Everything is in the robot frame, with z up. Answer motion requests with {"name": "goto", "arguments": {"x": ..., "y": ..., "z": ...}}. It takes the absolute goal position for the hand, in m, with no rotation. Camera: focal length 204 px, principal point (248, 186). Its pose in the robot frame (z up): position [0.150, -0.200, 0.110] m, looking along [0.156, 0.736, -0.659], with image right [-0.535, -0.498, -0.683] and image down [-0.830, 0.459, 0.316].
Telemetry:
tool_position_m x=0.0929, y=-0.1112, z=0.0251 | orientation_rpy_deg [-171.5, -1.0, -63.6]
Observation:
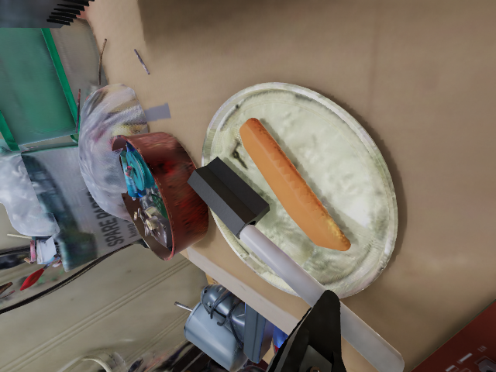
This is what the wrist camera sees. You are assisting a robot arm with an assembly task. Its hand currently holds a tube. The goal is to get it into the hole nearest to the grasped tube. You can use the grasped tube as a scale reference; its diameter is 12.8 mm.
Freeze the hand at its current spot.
{"name": "goto", "arguments": {"x": 0.0929, "y": -0.1112, "z": 0.0251}}
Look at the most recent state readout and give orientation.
[-171.5, -1.0, -63.6]
